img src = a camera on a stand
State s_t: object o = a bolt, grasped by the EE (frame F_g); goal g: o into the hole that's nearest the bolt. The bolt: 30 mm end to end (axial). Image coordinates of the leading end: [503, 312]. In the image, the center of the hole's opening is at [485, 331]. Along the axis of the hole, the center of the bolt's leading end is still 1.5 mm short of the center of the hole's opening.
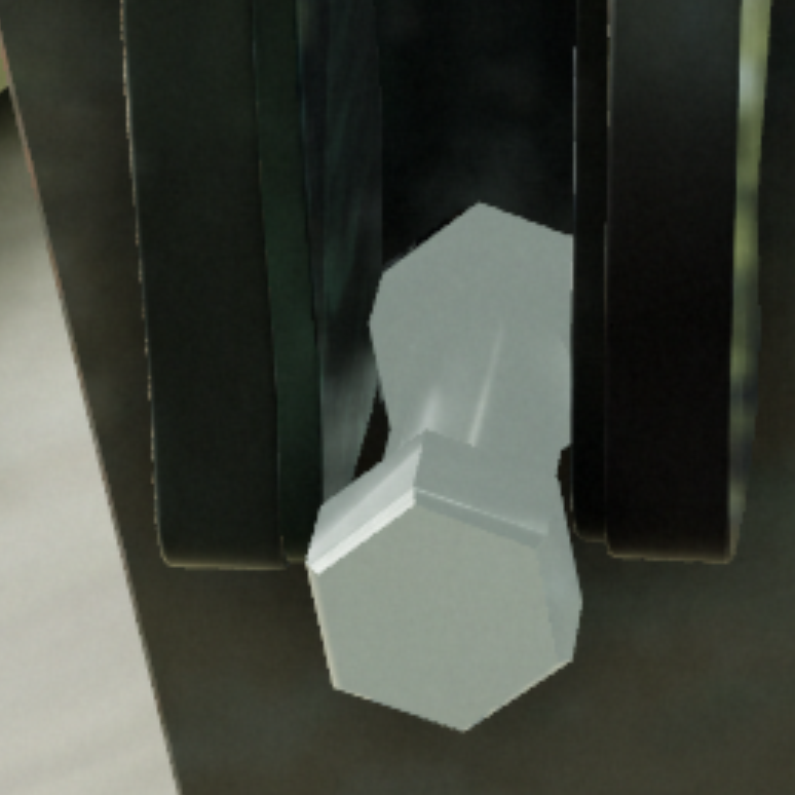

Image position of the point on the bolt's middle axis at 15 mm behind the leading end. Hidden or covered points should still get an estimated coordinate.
[471, 458]
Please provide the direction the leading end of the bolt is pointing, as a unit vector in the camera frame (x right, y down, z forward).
[0.03, -0.44, 0.90]
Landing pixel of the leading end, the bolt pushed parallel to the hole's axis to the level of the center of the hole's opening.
[505, 298]
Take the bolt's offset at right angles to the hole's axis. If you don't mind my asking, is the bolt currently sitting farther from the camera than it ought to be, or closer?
closer
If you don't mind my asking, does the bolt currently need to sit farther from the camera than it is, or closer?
farther
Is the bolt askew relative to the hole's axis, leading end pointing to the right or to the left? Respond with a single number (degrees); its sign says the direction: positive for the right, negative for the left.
1
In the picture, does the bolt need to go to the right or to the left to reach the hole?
It needs to go to the left.
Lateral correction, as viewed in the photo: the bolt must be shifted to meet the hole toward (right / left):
Left
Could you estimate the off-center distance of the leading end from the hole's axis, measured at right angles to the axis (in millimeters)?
2.0
